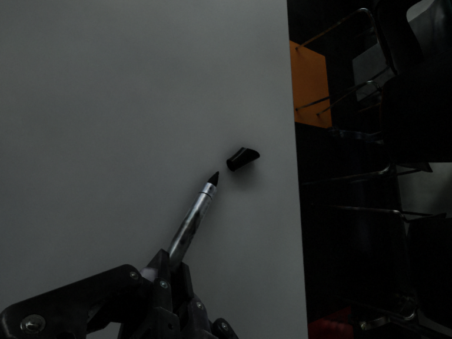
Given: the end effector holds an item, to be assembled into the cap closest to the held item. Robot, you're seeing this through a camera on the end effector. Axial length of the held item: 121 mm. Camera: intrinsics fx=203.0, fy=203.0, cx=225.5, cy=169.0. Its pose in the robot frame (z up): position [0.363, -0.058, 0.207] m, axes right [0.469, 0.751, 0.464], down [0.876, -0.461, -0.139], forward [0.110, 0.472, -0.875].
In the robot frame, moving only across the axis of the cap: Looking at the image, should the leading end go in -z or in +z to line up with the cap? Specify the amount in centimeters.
Hard to tell from this view: probably between 0.3 cm -z and 0.7 cm +z. A closer look or another angle would help.
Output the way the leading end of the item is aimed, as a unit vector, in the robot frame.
[-0.37, 0.88, -0.30]
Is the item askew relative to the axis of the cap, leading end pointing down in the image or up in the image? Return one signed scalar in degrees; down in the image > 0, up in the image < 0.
-24.0
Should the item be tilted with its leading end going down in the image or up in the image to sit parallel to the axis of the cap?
Down
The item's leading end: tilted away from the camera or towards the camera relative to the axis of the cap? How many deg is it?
17.4 deg away
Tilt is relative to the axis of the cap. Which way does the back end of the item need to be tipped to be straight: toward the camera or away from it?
The back end needs to be tipped away from the camera.
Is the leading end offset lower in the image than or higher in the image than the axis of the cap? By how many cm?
0.1 cm higher
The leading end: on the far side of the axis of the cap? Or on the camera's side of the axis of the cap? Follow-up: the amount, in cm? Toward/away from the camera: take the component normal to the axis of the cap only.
Unclear from this view: somewhere between 0.2 cm to the camera's side and 0.9 cm to the far side. A closer look or another angle would help.
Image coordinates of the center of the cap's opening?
(230, 165)
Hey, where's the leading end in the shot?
(218, 171)
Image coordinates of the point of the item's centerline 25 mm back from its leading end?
(209, 188)
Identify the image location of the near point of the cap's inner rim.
(233, 164)
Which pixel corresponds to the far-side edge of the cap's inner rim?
(228, 167)
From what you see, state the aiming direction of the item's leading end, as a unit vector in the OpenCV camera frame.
[0.34, -0.69, 0.64]
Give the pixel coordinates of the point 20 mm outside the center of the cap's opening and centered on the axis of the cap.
(217, 174)
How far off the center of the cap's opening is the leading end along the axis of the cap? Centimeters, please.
1.7 cm
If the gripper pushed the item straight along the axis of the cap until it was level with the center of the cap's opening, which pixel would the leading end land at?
(229, 164)
